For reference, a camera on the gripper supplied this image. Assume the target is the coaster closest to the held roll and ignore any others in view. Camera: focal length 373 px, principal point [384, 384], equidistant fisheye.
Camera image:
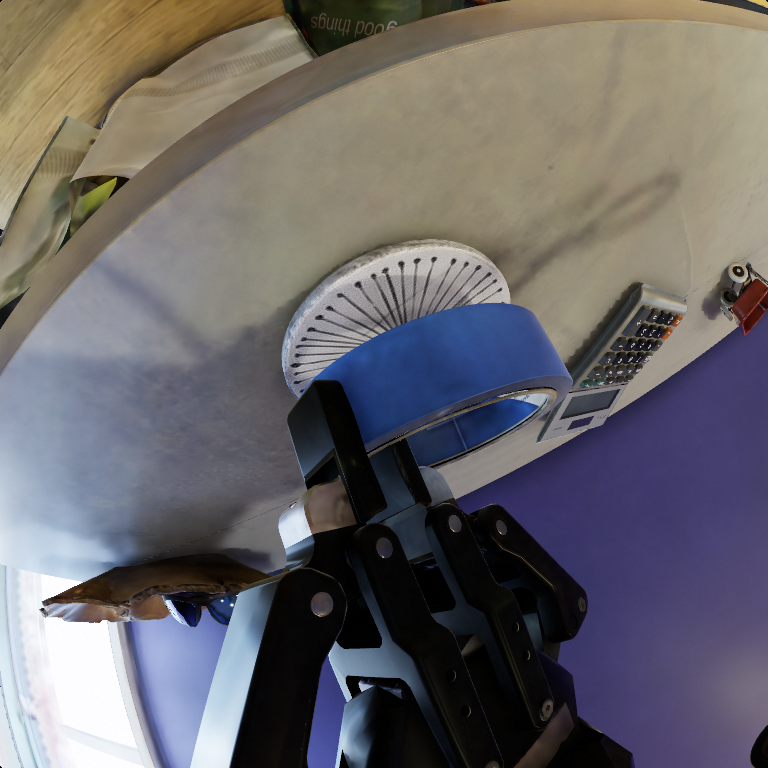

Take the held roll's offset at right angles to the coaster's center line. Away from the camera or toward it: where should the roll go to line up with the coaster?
Away from it
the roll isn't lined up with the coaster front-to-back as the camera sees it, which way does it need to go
back, away from the camera
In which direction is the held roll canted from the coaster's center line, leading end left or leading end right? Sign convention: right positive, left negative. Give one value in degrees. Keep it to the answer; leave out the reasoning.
3.6
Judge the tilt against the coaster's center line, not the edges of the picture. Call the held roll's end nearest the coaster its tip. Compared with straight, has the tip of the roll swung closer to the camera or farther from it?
closer
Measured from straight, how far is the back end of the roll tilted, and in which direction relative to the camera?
10.3°, away from the camera
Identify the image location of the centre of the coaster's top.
[405, 351]
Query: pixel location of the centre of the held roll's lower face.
[425, 382]
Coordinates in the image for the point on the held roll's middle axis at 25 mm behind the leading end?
[451, 445]
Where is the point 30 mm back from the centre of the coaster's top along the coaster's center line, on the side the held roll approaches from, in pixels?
[433, 408]
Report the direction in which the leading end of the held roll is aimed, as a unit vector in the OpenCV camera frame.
[-0.32, -0.87, 0.38]
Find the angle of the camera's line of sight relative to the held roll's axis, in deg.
69.7°
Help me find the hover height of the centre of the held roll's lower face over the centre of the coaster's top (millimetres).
24.8 mm
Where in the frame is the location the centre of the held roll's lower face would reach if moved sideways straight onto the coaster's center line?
[428, 397]
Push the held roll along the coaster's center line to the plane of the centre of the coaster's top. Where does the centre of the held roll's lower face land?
[402, 334]
